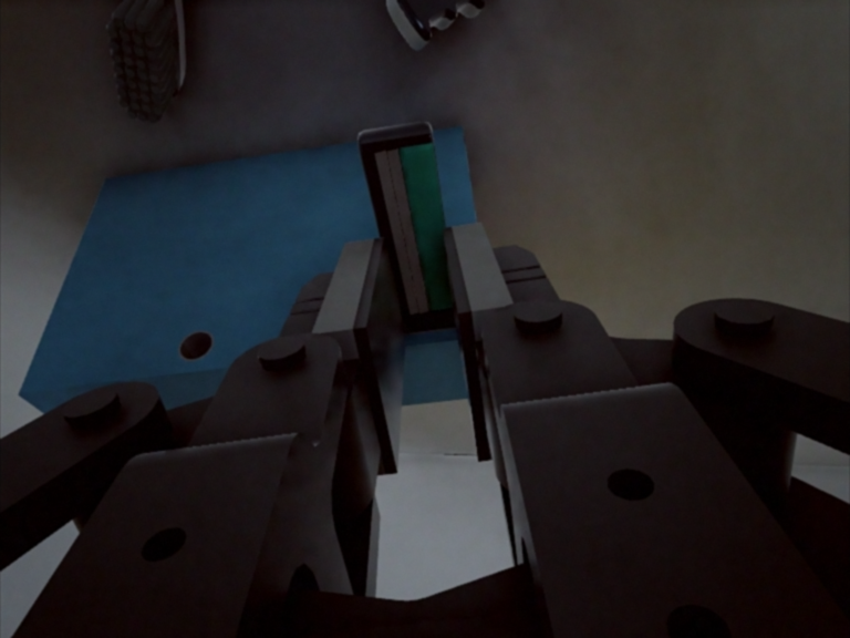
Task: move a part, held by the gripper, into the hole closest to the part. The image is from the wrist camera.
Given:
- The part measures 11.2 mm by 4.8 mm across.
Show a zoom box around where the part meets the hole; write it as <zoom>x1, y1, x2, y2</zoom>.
<zoom>270, 140, 520, 390</zoom>
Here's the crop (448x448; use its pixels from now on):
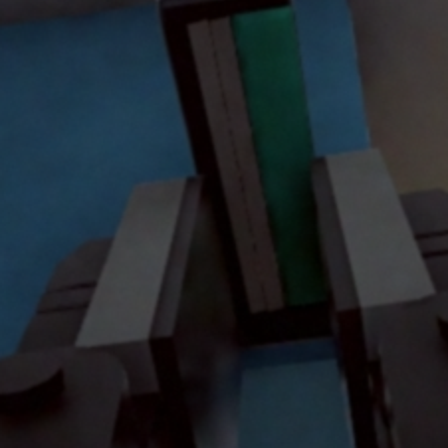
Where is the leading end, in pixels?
(283, 309)
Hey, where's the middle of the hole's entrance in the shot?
(284, 317)
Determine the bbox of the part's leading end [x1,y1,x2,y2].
[232, 289, 335, 331]
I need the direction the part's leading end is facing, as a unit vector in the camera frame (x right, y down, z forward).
[0.14, 0.69, 0.71]
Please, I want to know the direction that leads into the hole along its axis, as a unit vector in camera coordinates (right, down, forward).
[0.13, 0.59, 0.80]
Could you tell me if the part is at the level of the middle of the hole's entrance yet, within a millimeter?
yes
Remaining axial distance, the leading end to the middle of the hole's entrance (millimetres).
1.0 mm
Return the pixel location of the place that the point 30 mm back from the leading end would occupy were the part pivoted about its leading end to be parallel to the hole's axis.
(238, 100)
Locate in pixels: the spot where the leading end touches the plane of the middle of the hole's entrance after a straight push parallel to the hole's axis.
(284, 314)
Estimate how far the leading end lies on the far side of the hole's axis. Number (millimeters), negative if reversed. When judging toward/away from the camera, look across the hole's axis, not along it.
0.3
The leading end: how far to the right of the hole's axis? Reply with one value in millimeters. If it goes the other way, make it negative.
0.1
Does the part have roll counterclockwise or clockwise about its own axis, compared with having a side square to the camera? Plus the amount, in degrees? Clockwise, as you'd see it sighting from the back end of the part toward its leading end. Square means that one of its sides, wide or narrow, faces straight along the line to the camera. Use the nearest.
clockwise, 4 degrees
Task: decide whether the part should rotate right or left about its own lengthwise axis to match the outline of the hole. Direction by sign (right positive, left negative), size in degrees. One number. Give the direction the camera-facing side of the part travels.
-1
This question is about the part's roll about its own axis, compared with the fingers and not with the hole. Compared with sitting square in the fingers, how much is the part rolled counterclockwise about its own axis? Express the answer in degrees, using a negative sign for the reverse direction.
-1
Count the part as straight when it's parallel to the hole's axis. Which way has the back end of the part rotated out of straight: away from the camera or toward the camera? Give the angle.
Away from the camera, 8°
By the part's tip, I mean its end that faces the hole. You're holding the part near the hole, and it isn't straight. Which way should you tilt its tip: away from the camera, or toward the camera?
away
